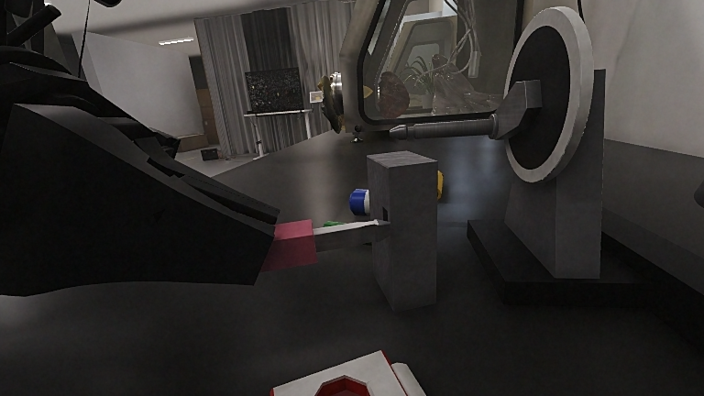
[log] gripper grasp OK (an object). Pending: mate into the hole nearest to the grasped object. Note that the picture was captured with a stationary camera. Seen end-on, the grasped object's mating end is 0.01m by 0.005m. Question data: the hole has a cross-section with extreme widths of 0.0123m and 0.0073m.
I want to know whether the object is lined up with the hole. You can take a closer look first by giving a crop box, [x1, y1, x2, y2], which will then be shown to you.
[320, 170, 430, 280]
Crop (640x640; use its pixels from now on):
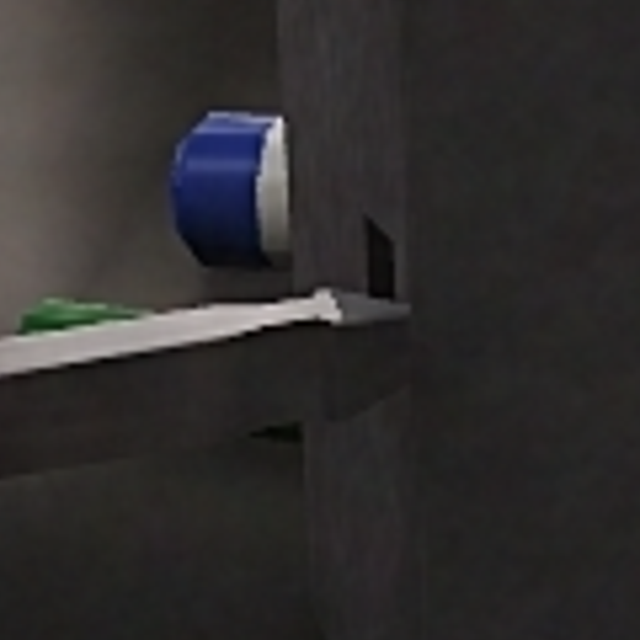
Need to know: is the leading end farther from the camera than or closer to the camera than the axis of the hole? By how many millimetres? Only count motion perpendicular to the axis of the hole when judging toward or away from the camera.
closer, 7.3 mm
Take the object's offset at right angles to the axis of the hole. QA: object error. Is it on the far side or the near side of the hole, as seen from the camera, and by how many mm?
Near side, 7.3 mm
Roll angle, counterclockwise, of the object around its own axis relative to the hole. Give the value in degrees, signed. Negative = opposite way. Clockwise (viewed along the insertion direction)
-13
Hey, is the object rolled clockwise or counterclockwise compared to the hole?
clockwise
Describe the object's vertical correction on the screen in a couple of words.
Move it up
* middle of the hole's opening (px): (381, 295)
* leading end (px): (410, 343)
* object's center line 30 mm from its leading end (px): (37, 403)
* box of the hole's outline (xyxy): [364, 213, 398, 379]
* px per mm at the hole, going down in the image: 11.9
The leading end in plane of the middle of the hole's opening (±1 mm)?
yes
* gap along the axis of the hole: 0.5 mm
